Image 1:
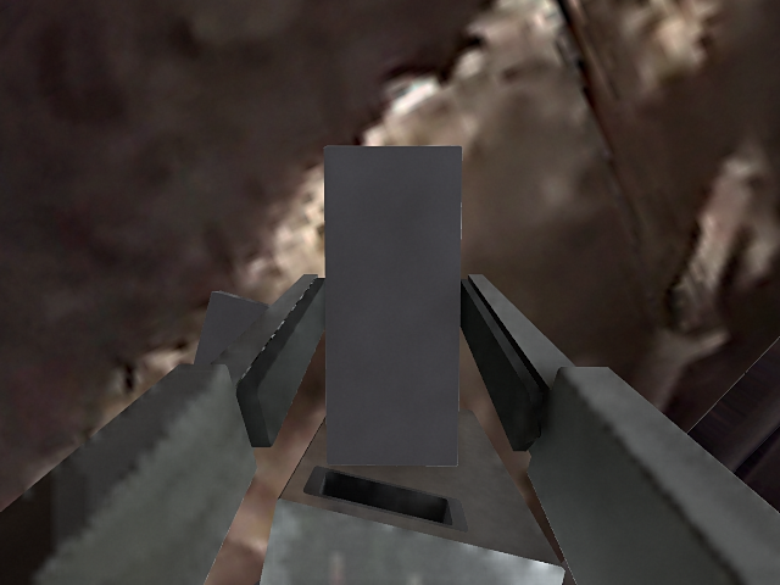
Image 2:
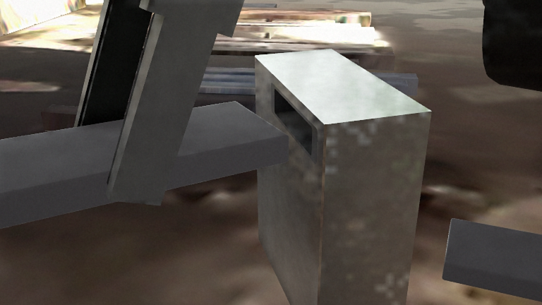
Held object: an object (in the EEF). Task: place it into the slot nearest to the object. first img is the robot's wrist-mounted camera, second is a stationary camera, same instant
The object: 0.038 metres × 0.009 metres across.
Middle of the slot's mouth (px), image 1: (386, 496)
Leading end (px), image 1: (392, 457)
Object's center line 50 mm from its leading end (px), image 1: (392, 291)
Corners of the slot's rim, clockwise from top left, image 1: (327, 470), (447, 499), (453, 526), (317, 493)
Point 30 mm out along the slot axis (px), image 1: (407, 398)
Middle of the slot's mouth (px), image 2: (291, 119)
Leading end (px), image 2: (260, 128)
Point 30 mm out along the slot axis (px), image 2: (202, 130)
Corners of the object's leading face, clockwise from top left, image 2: (236, 100), (290, 135), (289, 162), (236, 123)
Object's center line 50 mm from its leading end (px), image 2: (106, 159)
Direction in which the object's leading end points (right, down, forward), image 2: [0.88, -0.19, 0.44]
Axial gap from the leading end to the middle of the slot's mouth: 10.7 mm
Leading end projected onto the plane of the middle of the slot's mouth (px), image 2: (291, 125)
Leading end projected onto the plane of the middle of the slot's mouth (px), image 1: (384, 491)

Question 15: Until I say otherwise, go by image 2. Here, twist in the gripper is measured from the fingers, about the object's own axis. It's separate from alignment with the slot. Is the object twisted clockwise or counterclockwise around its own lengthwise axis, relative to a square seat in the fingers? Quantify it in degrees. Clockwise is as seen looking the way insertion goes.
0°

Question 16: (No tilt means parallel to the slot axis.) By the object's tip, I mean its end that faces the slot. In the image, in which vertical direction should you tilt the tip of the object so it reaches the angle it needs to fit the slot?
Down

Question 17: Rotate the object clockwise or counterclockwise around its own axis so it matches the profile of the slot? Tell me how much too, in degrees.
Clockwise, 1°

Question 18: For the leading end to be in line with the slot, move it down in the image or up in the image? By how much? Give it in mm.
Up, 1.9 mm

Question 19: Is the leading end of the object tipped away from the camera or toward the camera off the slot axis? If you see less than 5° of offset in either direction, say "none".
Away
